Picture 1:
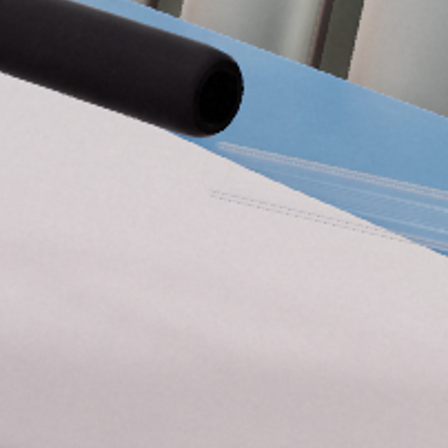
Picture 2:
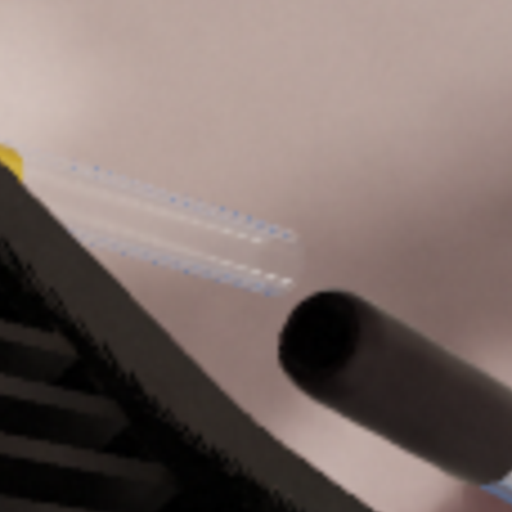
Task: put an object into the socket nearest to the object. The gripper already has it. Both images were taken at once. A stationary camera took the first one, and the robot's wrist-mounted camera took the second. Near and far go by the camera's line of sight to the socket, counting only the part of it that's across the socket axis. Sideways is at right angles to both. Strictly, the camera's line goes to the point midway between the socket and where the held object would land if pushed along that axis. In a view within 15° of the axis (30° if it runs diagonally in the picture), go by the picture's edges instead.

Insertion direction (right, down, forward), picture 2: [0.61, 0.36, 0.71]
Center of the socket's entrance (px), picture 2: [319, 337]

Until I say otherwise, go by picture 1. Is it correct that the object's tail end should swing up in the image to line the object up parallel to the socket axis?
No

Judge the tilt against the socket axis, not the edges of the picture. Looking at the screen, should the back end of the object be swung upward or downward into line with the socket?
downward

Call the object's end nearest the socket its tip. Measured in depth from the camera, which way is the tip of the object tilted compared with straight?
Toward the camera

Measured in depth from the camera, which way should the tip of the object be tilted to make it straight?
Away from the camera
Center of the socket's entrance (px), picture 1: [217, 97]
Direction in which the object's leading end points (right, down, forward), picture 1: [-0.76, -0.16, 0.63]
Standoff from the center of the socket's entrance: 2.5 mm
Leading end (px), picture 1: [216, 169]
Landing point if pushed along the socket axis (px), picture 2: [297, 273]
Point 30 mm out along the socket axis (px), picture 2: [77, 191]
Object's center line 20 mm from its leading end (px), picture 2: [109, 211]
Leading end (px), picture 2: [279, 262]
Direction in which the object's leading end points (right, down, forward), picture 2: [0.66, 0.18, 0.73]
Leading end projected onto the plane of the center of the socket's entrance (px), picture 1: [197, 161]
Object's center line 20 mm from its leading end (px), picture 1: [398, 210]

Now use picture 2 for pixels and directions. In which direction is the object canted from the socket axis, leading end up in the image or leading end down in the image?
Up

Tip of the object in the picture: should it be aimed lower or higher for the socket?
lower

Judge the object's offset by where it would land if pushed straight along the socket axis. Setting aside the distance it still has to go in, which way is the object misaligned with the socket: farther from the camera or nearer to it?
Farther

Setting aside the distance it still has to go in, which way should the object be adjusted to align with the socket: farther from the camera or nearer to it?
Nearer
